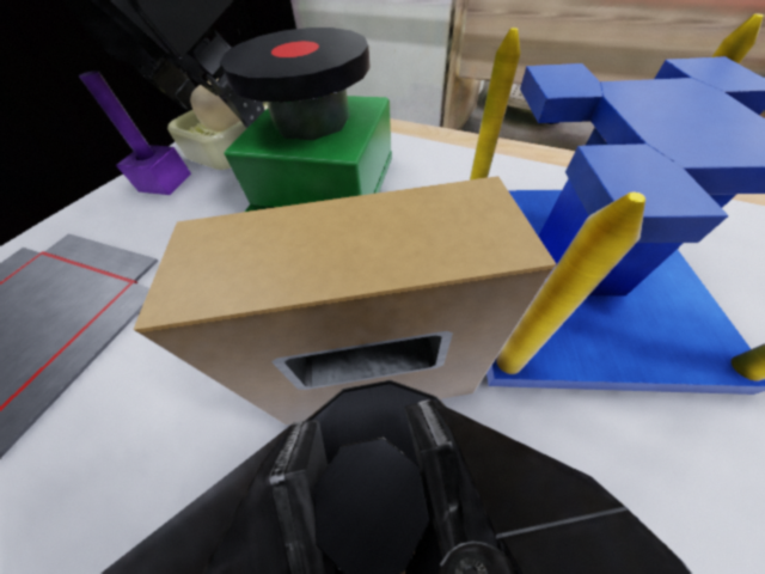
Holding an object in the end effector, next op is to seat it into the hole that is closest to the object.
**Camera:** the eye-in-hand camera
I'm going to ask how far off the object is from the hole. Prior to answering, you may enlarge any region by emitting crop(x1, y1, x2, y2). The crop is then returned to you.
crop(220, 234, 560, 574)
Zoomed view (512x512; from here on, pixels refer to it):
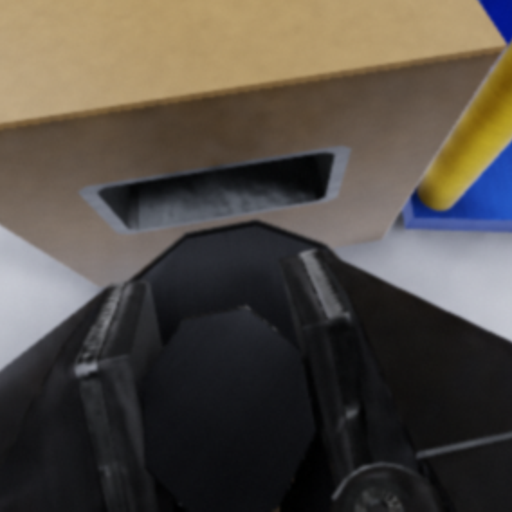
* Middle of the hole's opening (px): (222, 195)
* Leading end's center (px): (227, 239)
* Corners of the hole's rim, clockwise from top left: (93, 189), (336, 150), (324, 199), (130, 231)
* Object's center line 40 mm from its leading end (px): (257, 452)
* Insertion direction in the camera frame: [-0.14, -0.80, 0.59]
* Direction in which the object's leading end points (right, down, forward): [-0.17, -0.83, 0.53]
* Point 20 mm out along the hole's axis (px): (232, 278)
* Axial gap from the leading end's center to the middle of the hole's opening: 11 mm
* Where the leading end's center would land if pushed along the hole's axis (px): (222, 195)
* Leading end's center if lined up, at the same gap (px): (228, 238)
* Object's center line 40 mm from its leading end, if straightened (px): (253, 455)
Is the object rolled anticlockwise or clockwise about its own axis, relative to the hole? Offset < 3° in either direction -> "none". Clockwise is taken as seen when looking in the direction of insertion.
none
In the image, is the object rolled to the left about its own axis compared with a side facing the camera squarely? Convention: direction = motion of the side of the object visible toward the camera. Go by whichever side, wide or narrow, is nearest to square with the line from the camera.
Yes
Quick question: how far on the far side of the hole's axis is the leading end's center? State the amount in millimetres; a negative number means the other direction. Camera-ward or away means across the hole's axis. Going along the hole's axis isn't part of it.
0
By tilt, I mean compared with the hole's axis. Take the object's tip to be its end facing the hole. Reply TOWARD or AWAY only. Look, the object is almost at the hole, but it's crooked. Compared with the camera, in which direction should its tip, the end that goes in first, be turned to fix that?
AWAY
